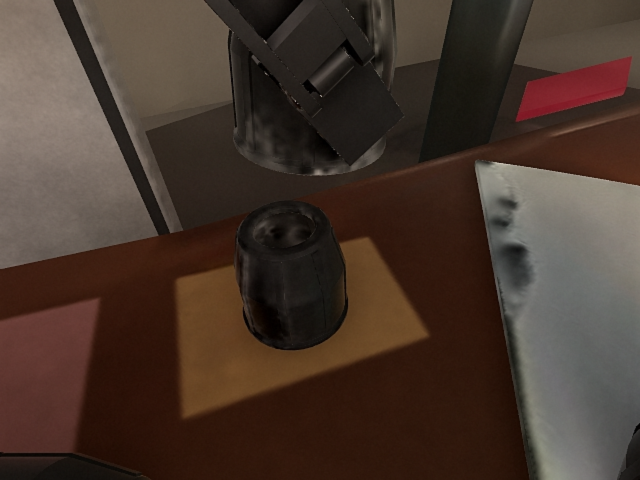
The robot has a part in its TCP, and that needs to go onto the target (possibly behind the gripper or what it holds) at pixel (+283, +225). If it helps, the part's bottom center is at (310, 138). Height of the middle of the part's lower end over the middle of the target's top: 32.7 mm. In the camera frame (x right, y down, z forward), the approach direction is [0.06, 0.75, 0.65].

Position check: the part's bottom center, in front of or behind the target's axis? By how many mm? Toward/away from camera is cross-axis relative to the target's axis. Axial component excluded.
Behind, 0.1 mm
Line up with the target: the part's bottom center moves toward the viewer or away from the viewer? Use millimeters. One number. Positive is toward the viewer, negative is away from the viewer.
0.1
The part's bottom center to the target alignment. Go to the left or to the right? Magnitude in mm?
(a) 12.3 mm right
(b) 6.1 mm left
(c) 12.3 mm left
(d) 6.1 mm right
c
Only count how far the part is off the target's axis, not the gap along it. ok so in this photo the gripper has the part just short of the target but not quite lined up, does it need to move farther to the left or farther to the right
farther to the left
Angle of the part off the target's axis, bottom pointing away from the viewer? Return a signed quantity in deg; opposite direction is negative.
-1
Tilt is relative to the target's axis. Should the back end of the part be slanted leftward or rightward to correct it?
It should be slanted leftward.
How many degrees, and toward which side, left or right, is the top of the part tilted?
6 degrees, right
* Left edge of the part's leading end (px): (233, 138)
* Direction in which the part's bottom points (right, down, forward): [-0.05, 0.77, 0.63]
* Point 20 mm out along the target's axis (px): (276, 178)
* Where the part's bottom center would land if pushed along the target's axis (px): (316, 221)
